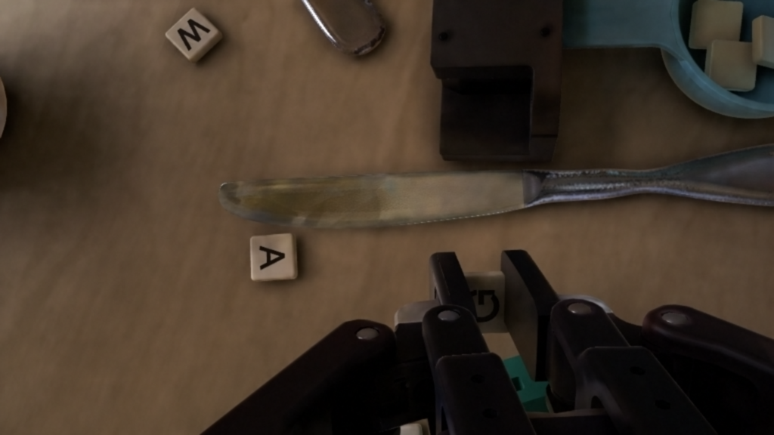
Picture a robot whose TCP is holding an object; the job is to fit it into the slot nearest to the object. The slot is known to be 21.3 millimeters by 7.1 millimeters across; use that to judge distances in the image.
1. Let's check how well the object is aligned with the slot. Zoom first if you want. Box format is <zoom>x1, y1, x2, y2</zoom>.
<zoom>410, 215, 630, 435</zoom>
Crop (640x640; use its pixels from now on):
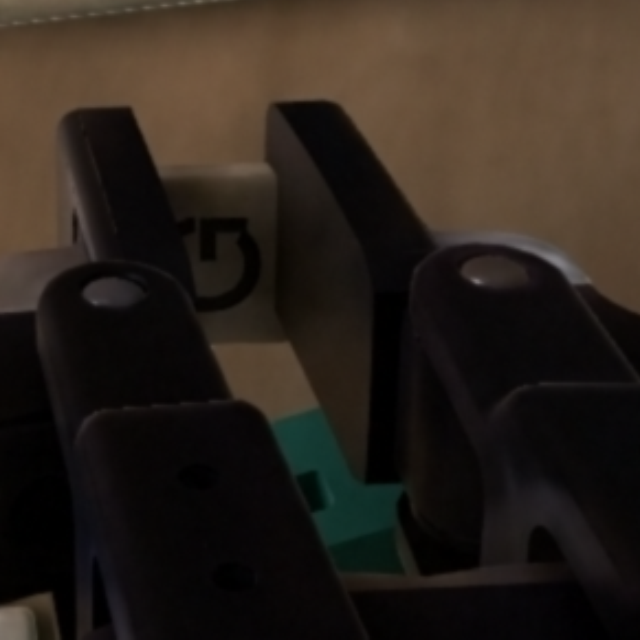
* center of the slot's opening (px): [235, 514]
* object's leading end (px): [204, 338]
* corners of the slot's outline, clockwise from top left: [137, 522], [319, 468], [338, 505], [149, 561]
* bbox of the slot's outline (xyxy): [137, 468, 338, 561]
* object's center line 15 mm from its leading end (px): [201, 205]
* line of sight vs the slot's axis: 53.7°
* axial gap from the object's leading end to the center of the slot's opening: 22.3 mm
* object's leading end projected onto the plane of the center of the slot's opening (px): [253, 511]

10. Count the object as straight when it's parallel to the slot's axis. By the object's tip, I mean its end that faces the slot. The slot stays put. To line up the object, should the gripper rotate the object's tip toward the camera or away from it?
Rotate the tip 4.0° away from the camera.

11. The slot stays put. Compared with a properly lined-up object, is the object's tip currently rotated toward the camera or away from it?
The tip is rotated 4.0° toward the camera.

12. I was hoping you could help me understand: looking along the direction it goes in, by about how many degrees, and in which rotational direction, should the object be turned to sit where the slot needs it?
7.8° counterclockwise

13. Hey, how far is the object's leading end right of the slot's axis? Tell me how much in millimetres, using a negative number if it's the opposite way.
2.0

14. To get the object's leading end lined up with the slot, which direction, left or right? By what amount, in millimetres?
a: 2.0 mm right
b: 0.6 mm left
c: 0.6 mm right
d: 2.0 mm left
d

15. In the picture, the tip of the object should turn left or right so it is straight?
right

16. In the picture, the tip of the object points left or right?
left

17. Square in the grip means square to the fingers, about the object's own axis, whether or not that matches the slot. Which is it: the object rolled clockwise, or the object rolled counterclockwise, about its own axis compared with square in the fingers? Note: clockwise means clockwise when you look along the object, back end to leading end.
clockwise
